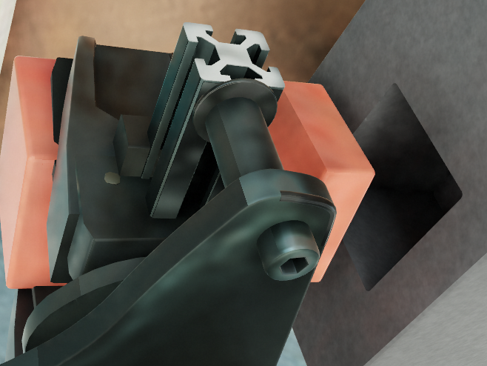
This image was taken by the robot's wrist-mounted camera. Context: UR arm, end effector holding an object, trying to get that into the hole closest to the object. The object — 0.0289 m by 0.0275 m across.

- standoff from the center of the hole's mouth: 6.7 mm
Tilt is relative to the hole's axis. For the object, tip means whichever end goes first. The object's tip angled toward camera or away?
toward
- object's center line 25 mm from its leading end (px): [204, 178]
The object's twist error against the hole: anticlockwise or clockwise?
The twist error is anticlockwise.
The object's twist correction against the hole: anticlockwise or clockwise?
The twist correction is clockwise.
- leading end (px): [322, 182]
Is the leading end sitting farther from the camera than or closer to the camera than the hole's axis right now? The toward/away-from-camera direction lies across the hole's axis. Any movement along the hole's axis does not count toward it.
farther
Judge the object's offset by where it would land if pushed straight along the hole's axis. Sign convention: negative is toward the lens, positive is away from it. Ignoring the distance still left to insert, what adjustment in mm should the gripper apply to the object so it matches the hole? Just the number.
-9.8
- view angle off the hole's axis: 47 deg
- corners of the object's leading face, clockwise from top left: [323, 82], [378, 172], [321, 283], [277, 190]
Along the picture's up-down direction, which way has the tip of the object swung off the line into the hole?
Upward
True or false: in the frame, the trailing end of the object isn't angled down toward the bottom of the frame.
False
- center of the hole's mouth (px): [381, 187]
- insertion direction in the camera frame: [0.83, 0.09, 0.55]
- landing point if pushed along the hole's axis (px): [347, 185]
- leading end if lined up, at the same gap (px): [354, 184]
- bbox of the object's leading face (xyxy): [277, 82, 378, 283]
